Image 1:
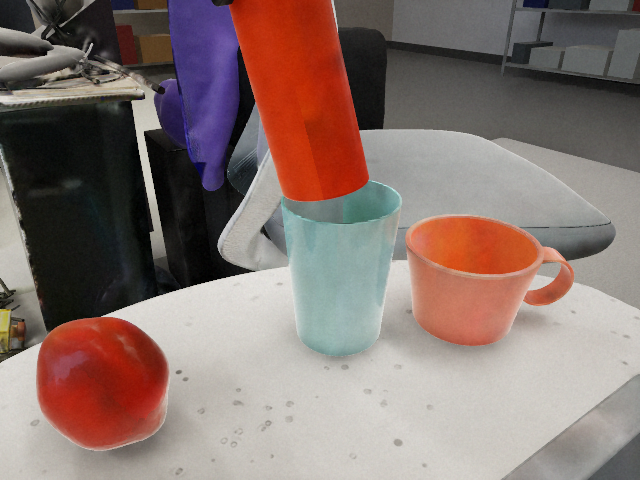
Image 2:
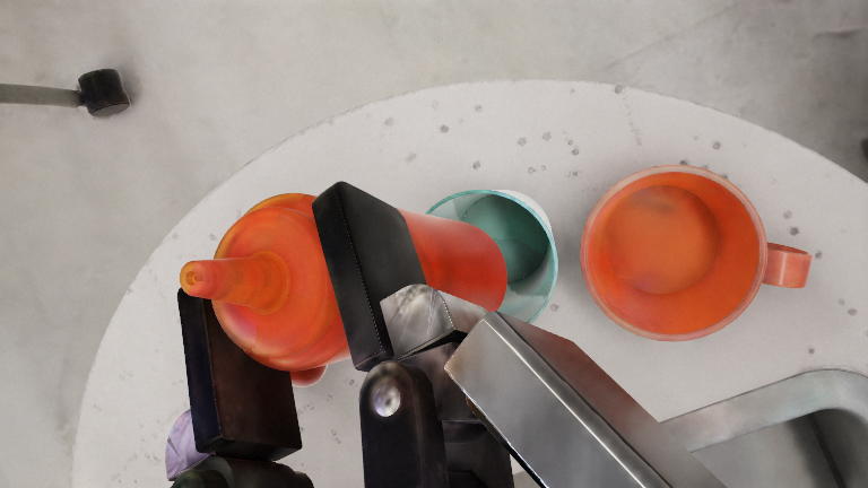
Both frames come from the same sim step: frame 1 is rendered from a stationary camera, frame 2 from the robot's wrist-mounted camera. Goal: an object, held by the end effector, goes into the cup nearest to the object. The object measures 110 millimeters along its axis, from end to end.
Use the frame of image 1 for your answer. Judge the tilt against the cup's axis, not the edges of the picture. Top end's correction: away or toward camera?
toward
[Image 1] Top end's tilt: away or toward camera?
away
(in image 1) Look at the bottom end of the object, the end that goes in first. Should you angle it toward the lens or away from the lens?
away
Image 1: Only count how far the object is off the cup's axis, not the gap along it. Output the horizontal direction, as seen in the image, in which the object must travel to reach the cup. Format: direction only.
right
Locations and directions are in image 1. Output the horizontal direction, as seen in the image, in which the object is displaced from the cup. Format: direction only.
left
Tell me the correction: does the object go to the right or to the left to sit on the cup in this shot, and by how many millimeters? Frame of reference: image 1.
To the right, 6.2 millimeters
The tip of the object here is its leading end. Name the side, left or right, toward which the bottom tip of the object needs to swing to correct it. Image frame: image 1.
left
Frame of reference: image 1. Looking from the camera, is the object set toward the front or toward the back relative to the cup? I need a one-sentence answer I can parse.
It is set toward the front.
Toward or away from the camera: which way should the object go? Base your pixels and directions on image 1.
Away from the camera
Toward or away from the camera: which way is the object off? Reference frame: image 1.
Toward the camera
